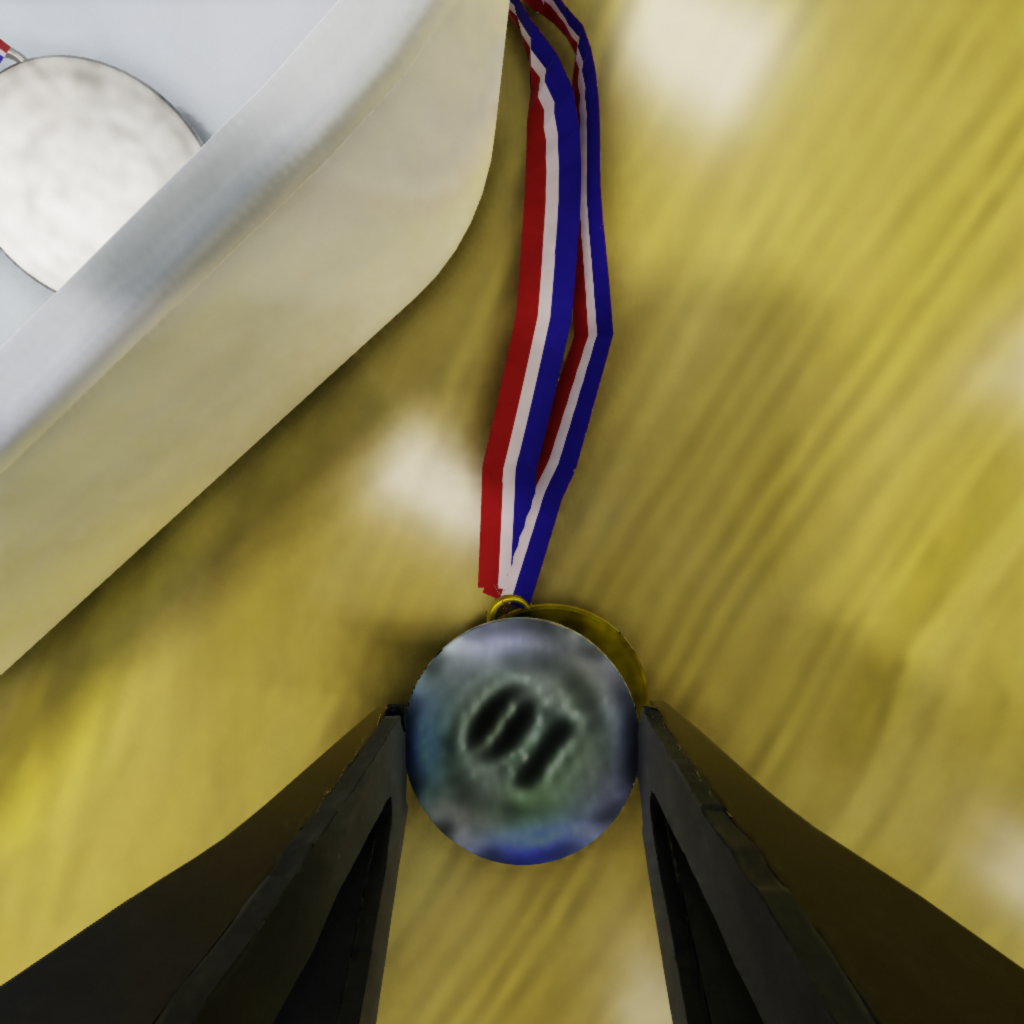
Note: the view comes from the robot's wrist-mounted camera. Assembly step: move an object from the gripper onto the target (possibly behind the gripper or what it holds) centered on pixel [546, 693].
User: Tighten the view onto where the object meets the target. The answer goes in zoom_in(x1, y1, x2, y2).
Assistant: zoom_in(380, 520, 810, 950)
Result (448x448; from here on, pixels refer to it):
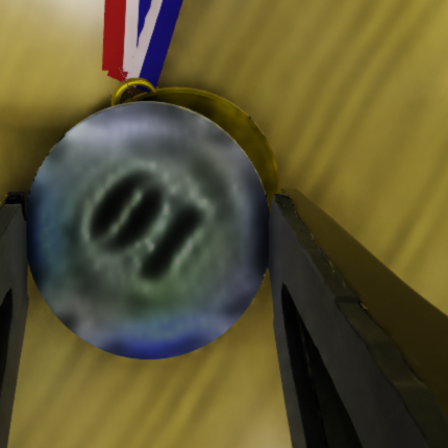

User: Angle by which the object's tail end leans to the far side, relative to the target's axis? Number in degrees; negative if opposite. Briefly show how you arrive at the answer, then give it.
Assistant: Leading end at (147, 222)
10 mm back along its center line: (146, 243)
If it were straight, that would be at (145, 257)
The difference has a component of 12.8 px to the near side
At about 6.36 px/mm, that's 12.8 / 6.36 = 2.0 mm
Its tail end leans asin(2.0 / 10) = 12° that way, so its leading end points to the far side
Final answer: -12

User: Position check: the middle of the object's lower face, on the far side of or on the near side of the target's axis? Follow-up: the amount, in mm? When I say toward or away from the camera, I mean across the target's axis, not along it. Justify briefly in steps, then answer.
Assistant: Leading end at (147, 222), target at (173, 180)
Gap along the axis ≈ 8.7 mm
Pushed straight on, it lands at (148, 198)
Its miss has a component of 17.7 px to the far side
Scale that way ≈ 5.27 px/mm
Offset = 17.7 / 5.27 = 3.4 mm
Final answer: far side, 3.4 mm

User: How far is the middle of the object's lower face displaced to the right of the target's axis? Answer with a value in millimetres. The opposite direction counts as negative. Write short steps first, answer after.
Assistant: Leading end at (147, 222), target at (173, 180)
Gap along the axis ≈ 8.7 mm
Pushed straight on, it lands at (148, 198)
Its miss has a component of 25.4 px left
Scale that way ≈ 5.51 px/mm
Offset = 25.4 / 5.51 = 4.6 mm
Final answer: -4.6

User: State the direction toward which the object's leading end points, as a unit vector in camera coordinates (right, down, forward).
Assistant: [0.03, 0.10, 0.99]

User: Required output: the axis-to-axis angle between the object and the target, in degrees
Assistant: 12°
